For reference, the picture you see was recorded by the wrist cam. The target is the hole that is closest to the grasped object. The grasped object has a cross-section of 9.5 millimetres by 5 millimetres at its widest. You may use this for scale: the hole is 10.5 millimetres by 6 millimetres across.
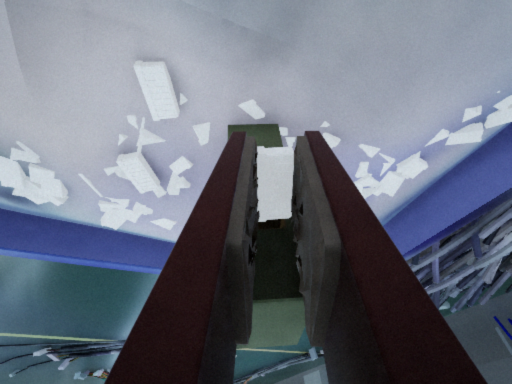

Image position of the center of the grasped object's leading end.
(273, 216)
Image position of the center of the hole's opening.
(265, 220)
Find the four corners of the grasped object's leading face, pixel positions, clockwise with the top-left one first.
(256, 212), (288, 209), (292, 220), (258, 222)
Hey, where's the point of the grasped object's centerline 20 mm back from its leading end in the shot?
(274, 150)
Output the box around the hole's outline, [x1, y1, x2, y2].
[246, 211, 285, 229]
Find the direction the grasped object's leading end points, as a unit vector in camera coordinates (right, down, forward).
[0.02, 0.85, 0.52]
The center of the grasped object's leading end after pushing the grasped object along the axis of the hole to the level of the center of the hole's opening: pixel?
(273, 218)
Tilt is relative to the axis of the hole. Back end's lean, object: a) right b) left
b
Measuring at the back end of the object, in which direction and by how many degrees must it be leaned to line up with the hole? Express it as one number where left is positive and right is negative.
-4°
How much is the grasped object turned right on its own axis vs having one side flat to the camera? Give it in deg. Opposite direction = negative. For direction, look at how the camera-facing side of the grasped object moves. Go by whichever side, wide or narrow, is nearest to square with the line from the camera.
9
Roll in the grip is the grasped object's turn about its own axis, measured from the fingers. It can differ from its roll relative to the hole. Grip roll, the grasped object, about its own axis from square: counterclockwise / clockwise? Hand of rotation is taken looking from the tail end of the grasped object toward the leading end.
counterclockwise
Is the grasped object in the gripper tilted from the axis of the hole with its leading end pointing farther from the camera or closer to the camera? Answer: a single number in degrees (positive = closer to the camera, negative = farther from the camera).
15
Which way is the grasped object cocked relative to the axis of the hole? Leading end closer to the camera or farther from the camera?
closer
